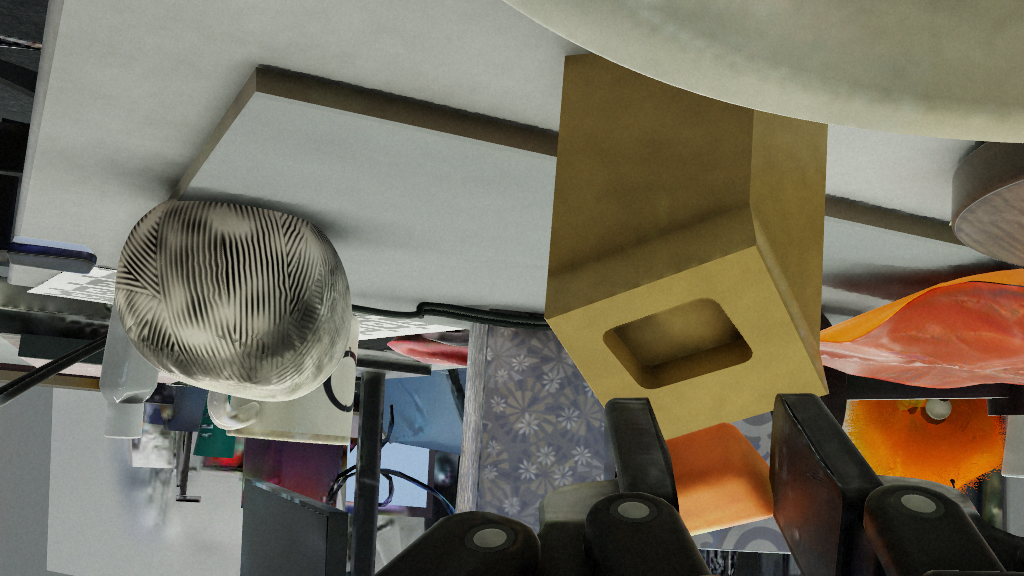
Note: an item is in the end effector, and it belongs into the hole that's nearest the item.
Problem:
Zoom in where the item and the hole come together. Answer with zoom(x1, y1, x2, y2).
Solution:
zoom(540, 190, 920, 570)
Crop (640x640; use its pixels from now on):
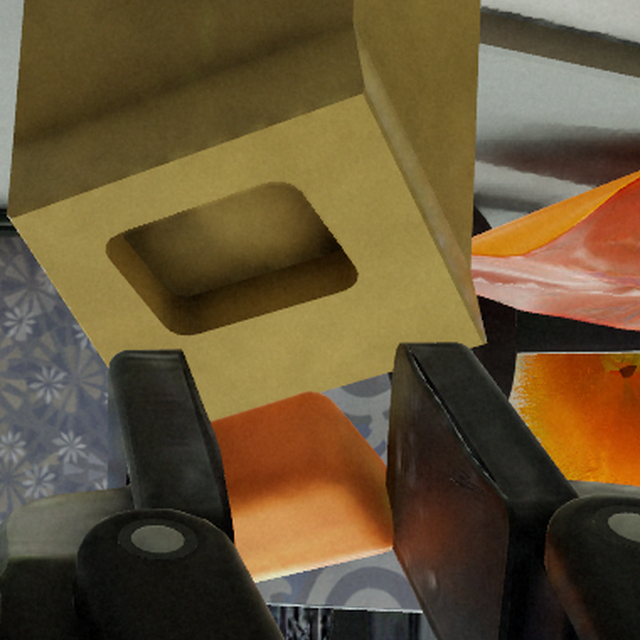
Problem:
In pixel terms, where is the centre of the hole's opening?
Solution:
(231,262)
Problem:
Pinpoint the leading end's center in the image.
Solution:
(265,447)
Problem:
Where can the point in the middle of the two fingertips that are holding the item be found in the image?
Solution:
(278,439)
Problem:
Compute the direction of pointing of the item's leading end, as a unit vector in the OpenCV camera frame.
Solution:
[0.06, -0.67, 0.74]
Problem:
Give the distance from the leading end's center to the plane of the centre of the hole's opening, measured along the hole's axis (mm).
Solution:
29.7 mm
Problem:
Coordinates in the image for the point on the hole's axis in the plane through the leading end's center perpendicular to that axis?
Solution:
(244,448)
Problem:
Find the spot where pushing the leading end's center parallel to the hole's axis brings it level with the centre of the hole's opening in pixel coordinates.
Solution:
(249,261)
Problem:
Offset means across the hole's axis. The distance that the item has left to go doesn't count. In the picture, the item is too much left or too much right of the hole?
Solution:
Too much right
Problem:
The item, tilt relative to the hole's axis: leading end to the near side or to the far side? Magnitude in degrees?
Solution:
near side, 3°
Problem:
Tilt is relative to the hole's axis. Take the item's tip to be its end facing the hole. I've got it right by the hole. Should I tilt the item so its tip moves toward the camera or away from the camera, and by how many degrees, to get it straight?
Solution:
Tip away from the camera, 3°
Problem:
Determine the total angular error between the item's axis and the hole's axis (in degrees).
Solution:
3°
